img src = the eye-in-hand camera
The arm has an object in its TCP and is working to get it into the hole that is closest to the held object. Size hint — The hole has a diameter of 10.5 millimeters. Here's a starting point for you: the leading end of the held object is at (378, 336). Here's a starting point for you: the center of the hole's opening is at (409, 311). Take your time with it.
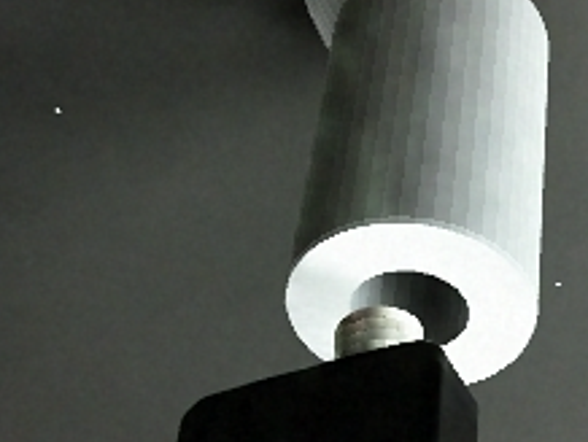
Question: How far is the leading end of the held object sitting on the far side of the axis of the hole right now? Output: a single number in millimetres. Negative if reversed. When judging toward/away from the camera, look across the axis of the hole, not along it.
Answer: -2.0
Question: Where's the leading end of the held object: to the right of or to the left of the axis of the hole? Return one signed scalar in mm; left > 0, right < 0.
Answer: 2.3
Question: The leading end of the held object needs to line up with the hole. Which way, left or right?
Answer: right
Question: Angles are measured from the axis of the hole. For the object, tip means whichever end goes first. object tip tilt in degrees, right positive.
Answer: -6.2
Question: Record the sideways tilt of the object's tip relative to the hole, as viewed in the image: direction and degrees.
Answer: Left, 6.2°
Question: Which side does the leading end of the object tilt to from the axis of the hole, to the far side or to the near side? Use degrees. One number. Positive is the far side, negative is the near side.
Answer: 2.4
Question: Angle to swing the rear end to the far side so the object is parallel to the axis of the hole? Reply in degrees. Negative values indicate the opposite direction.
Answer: 2.4
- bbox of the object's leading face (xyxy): [334, 306, 423, 366]
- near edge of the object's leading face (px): (382, 305)
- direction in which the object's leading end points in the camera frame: [0.00, -0.72, 0.70]
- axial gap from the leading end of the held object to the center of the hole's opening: 5.0 mm
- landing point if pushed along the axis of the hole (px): (384, 293)
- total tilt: 6.7 deg
